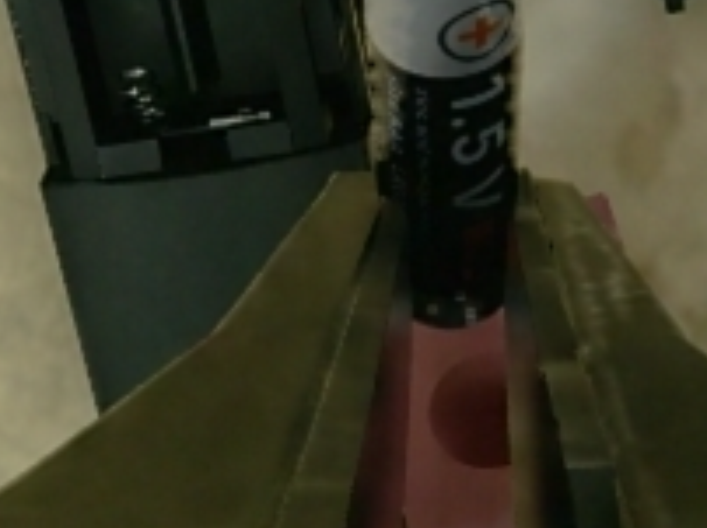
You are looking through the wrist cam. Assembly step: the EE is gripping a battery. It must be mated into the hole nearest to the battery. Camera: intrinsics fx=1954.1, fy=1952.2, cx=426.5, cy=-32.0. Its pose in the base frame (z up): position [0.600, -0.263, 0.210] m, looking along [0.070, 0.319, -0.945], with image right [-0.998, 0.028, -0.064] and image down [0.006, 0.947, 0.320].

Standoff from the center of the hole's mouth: 23.1 mm
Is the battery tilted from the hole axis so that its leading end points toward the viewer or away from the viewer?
Away
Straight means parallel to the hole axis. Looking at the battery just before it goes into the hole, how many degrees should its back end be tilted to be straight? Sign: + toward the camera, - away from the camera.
-3°
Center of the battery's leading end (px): (449, 273)
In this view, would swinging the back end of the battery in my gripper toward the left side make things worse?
No
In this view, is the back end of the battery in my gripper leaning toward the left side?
No
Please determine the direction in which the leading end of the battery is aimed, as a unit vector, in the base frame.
[0.04, 0.84, -0.53]
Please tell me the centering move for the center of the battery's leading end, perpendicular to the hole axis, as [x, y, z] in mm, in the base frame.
[0.0, -0.2, -0.2]
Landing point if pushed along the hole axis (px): (490, 411)
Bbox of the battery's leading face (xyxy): [382, 216, 515, 332]
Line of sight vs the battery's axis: 30°
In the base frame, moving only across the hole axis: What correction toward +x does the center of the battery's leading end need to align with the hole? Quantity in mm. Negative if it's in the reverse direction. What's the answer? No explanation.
0.0
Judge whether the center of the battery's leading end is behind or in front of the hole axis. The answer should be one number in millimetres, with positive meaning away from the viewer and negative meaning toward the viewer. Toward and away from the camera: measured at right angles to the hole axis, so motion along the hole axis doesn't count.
-0.3
